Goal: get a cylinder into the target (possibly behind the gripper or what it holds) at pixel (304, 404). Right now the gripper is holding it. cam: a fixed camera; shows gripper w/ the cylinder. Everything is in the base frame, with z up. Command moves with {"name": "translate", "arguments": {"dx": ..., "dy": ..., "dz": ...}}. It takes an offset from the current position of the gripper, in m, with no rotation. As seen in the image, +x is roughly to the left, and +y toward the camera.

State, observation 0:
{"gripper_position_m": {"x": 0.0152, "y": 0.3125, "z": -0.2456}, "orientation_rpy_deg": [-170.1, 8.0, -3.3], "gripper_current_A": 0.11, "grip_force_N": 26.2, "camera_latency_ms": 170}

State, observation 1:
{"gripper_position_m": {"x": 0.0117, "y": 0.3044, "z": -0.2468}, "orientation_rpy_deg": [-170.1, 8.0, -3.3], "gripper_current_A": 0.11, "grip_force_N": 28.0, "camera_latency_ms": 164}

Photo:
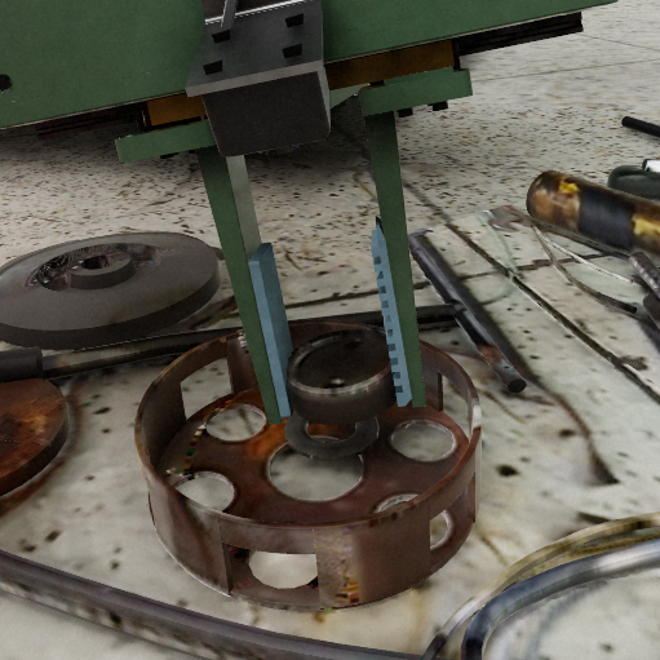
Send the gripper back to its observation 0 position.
{"name": "translate", "arguments": {"dx": 0.0035, "dy": 0.0081, "dz": 0.0012}}
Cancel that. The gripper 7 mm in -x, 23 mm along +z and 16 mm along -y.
{"name": "translate", "arguments": {"dx": -0.0070, "dy": -0.0160, "dz": 0.0230}}
